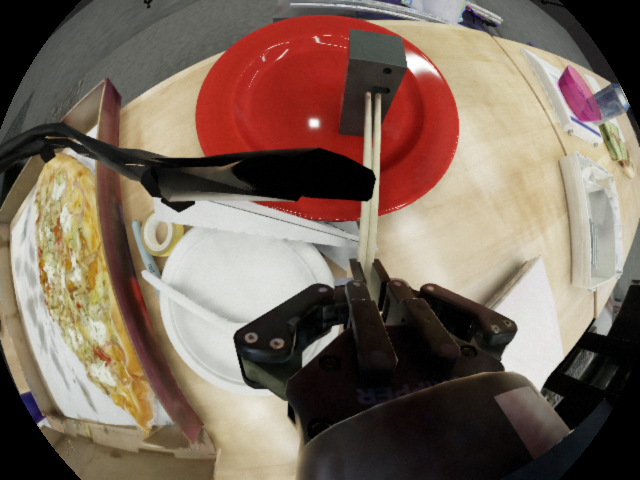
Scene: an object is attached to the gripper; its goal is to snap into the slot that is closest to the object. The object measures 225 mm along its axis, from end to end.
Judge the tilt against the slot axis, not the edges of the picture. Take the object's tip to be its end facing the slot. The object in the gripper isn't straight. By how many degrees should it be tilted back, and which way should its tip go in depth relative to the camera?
18.1°, tip away from the camera
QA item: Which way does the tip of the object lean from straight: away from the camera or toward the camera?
The tip leans 18.1° toward the camera.
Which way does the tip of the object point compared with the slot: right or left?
Right
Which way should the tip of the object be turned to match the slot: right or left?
Left
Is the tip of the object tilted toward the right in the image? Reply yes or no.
yes
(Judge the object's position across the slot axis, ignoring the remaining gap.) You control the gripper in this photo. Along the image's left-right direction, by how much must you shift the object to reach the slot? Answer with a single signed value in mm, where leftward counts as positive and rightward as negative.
-5.2 mm
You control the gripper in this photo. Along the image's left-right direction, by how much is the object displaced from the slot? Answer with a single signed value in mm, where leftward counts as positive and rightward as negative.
+5.2 mm
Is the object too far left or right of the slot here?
left
